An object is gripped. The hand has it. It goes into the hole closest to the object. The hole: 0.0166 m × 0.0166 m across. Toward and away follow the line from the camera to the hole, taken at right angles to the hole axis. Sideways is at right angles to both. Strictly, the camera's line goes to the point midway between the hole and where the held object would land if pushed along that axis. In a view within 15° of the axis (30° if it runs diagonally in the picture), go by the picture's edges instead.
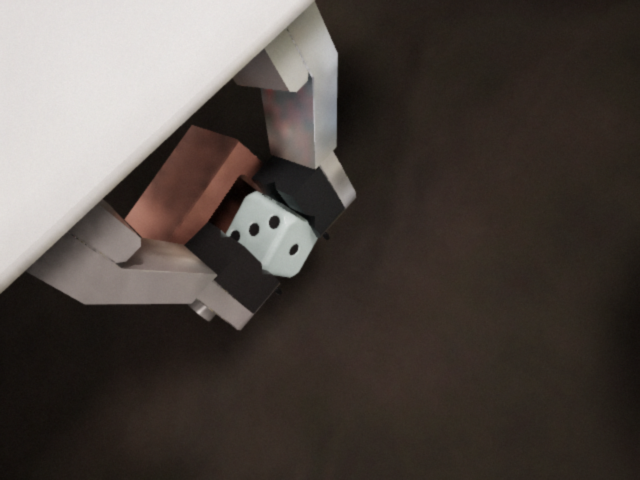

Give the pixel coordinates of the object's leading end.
[253, 221]
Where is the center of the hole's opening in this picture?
[245, 214]
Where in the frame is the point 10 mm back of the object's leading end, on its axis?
[278, 239]
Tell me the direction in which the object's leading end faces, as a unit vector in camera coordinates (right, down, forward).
[-0.72, -0.47, 0.50]
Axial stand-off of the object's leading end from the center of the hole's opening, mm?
5 mm
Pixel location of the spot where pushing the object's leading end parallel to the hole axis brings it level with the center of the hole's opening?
[243, 215]
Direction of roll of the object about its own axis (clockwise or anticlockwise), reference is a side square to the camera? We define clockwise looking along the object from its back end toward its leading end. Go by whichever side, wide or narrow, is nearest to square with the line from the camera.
anticlockwise
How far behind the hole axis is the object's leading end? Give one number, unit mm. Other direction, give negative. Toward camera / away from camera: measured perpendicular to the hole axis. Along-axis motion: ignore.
0
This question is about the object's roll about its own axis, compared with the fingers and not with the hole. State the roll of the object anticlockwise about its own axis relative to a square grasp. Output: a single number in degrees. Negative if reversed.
23
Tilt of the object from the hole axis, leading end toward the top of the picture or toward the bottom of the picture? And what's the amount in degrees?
up, 4 deg
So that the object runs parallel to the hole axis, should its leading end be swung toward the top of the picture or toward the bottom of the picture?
down
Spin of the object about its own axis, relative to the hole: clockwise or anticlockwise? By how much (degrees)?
anticlockwise, 12 deg
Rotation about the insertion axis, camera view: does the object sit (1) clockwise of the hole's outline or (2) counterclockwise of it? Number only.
2
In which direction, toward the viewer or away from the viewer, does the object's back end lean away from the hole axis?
away
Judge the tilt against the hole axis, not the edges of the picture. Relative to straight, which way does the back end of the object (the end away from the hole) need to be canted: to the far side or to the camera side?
Camera side
